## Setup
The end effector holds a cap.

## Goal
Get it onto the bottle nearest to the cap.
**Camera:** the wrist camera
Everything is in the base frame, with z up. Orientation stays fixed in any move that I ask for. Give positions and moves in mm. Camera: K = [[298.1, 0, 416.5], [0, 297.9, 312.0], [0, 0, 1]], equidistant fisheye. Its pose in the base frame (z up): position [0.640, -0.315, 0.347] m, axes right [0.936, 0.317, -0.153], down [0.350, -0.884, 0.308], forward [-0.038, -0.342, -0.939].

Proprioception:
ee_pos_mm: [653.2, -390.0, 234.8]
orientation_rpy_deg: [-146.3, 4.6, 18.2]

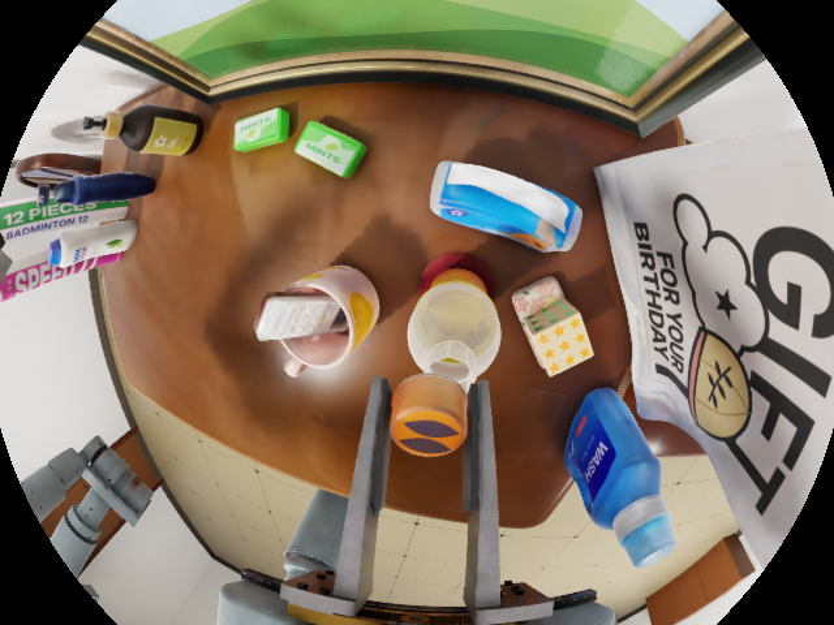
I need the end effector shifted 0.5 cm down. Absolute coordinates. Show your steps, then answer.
Now at [653.2, -390.0, 234.8]
Move by [0.0, 0.0, -5.0]
x: 653.2 + 0.0 = 653.2
y: -390.0 + 0.0 = -390.0
z: 234.8 - 5.0 = 229.8
So: [653.2, -390.0, 229.8]
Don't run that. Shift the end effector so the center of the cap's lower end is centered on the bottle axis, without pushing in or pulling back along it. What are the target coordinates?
[660.7, -389.7, 234.8]
